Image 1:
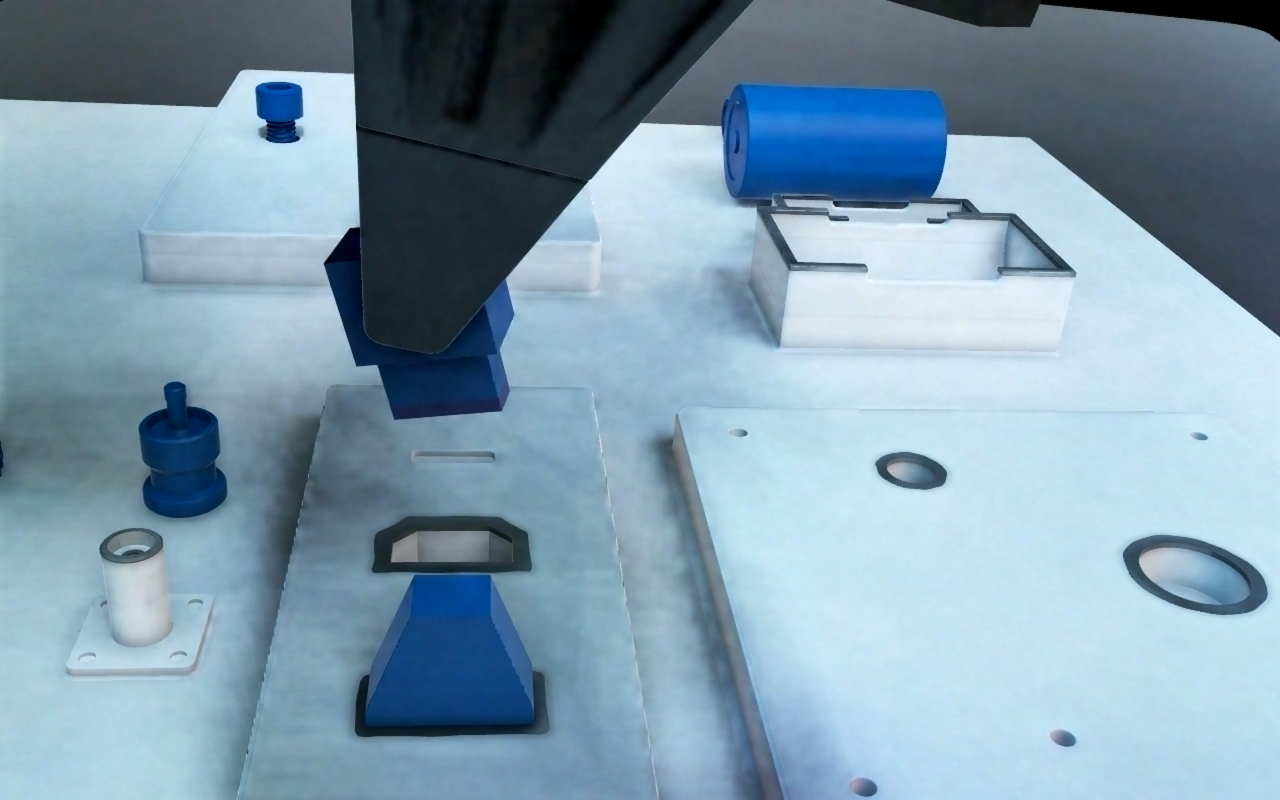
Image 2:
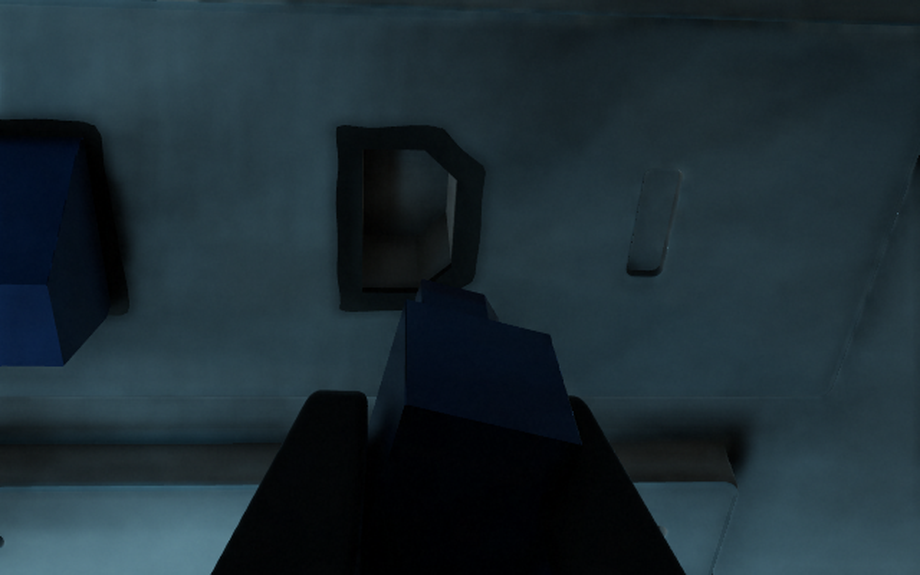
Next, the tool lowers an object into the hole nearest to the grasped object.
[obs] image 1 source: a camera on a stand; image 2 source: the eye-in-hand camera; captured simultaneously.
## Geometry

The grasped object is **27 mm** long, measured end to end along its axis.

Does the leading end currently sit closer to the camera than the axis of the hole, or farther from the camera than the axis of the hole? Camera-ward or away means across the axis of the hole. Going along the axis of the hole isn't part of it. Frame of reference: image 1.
farther
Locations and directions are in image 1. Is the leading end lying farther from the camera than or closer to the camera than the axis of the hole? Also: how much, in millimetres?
farther, 2 mm
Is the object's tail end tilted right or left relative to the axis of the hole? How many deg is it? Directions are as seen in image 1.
left, 14°
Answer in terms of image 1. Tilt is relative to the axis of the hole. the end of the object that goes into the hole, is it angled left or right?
right
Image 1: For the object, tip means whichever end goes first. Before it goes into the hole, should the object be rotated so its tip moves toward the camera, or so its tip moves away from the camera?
It should be rotated so its tip moves toward the camera.
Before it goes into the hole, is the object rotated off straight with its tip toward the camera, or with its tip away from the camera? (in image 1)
It's rotated with its tip away from the camera.
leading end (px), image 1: (453, 401)
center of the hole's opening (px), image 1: (453, 543)
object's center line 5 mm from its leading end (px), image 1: (445, 372)
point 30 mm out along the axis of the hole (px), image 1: (453, 370)
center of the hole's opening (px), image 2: (408, 225)
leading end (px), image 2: (438, 371)
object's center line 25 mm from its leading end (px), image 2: (448, 542)
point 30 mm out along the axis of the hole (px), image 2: (417, 419)
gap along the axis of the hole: 24 mm
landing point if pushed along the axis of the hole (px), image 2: (428, 225)
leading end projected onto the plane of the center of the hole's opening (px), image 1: (453, 536)
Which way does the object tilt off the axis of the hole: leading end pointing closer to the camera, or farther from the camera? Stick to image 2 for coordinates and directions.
farther
